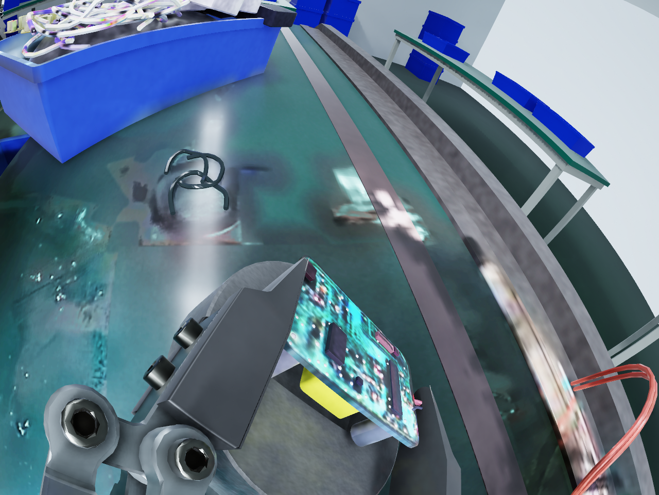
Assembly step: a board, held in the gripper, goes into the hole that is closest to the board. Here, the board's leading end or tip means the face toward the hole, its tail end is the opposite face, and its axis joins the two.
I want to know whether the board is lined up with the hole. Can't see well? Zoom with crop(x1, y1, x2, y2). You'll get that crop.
crop(0, 115, 380, 495)
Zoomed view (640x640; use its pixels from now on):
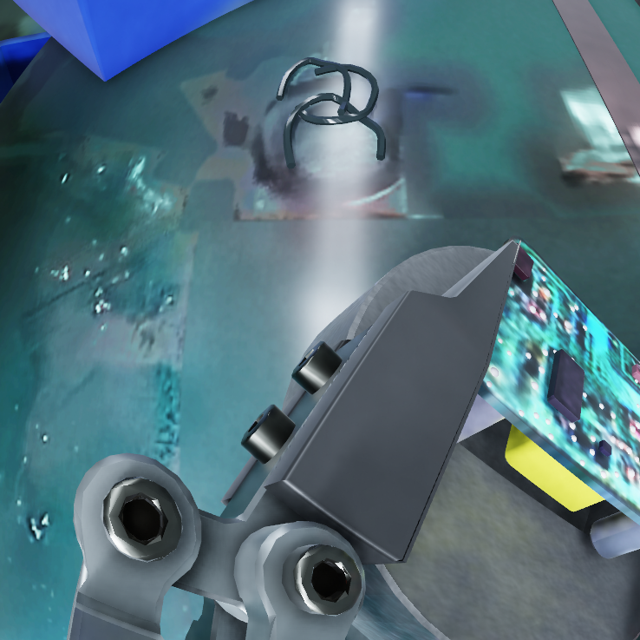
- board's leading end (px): (532, 451)
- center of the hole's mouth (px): (550, 446)
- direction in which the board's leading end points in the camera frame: [-0.76, 0.56, 0.33]
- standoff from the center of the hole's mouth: 5.0 mm
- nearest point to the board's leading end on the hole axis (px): (567, 439)
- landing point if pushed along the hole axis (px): (515, 457)
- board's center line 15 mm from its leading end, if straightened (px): (591, 428)
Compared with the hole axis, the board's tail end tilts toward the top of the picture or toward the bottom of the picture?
up
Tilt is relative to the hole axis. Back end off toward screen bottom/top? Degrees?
Toward screen top, 4°
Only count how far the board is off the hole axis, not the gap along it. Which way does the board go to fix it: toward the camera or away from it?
Away from the camera, 12.3 mm.
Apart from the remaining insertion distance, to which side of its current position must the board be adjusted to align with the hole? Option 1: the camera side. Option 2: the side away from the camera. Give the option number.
2
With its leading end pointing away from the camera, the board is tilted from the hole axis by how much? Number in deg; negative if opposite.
-5
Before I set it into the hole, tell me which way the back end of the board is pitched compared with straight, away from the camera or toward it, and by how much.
Away from the camera by 5°
